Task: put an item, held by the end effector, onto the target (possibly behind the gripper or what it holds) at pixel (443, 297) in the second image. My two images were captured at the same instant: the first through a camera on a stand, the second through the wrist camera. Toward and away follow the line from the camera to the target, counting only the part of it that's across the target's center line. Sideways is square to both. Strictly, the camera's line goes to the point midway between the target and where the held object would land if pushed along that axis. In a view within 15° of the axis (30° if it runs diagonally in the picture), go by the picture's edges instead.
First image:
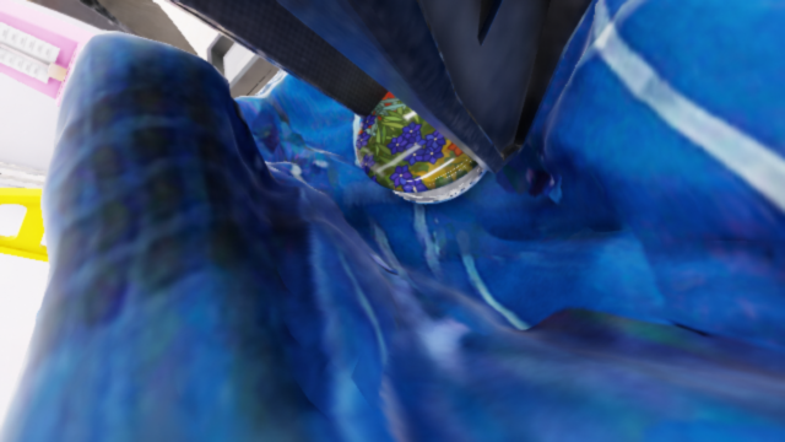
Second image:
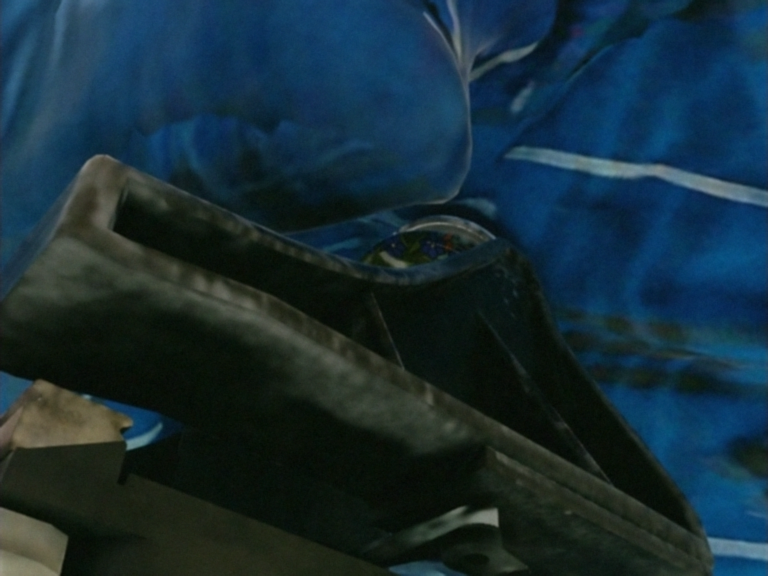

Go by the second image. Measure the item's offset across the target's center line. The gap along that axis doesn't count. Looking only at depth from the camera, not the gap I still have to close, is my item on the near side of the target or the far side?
It's on the far side.

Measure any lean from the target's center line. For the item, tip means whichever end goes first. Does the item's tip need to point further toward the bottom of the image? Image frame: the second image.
Yes

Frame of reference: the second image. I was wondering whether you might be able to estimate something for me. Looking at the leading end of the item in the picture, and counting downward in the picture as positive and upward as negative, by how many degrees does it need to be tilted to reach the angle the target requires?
+15°
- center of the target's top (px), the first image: (431, 138)
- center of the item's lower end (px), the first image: (424, 128)
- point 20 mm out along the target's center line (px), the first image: (399, 104)
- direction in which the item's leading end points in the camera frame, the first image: [0.37, 0.40, 0.84]
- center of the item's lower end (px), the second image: (432, 307)
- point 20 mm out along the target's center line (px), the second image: (410, 324)
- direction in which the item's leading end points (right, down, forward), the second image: [0.29, -0.51, 0.81]
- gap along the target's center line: 0.0065 m
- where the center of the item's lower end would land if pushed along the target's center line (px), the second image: (442, 299)
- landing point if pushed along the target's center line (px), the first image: (432, 138)

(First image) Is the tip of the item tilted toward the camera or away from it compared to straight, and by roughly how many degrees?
Toward the camera, 5°

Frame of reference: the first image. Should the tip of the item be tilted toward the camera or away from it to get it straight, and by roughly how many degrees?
Away from the camera, 5°

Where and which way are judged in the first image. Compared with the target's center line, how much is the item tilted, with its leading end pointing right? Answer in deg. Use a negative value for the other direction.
-14

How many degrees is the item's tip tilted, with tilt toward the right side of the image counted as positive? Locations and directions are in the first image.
-14°
